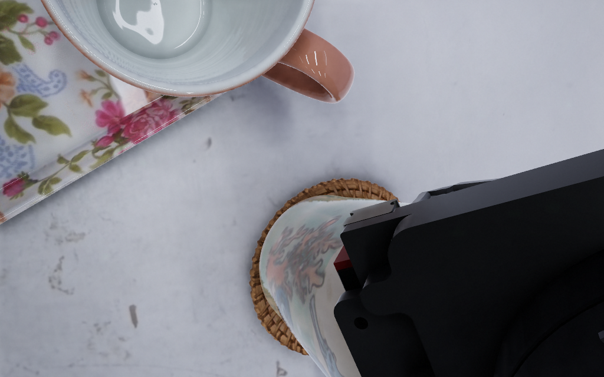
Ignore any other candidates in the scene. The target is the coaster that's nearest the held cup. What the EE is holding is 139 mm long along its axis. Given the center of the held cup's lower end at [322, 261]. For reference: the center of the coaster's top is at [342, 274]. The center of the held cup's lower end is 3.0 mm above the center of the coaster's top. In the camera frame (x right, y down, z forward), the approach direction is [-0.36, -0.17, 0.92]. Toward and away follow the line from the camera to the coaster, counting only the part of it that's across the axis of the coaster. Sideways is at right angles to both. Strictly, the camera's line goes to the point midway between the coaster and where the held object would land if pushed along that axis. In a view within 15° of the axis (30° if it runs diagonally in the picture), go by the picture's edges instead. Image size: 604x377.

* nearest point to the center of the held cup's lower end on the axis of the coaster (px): [345, 276]
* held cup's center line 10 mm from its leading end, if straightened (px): [330, 267]
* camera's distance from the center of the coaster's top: 29.8 cm
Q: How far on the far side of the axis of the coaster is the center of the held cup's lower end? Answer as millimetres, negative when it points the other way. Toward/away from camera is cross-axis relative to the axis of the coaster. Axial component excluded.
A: -17.4
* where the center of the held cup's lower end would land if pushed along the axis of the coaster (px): [320, 260]
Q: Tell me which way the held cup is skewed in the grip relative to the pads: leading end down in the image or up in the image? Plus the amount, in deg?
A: up, 4°
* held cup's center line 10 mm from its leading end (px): [330, 265]
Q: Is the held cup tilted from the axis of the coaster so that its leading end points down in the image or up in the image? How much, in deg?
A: down, 4°
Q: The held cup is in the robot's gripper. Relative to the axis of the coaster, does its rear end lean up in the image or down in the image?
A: up
